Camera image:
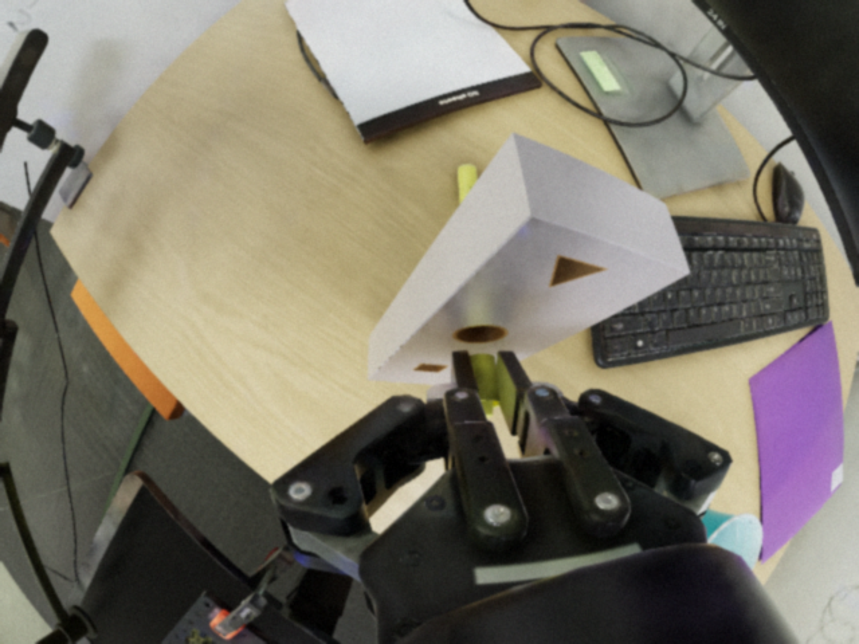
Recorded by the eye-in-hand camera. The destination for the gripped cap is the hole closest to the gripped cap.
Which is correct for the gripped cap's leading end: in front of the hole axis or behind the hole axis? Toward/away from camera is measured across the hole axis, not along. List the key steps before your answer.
Leading end at (479, 359), hole at (480, 334)
Gap along the axis ≈ 7.0 mm
Pushed straight in, it lands at (479, 345)
Its miss has a component of 10.3 px away from the viewer
Scale that way ≈ 0.68 px/mm
Offset = 10.3 / 0.68 = 15.1 mm
So: behind
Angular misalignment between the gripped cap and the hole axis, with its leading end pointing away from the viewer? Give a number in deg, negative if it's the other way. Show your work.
If it were straight, the gripped cap would be seen about 75° from end-on
It's seen about 69° from end-on
Its rear end leans 75 - 69 = 6° toward the viewer, so its leading end points away from the viewer
So: 6
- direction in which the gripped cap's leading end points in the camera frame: [-0.01, -0.89, 0.45]
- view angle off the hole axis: 71°
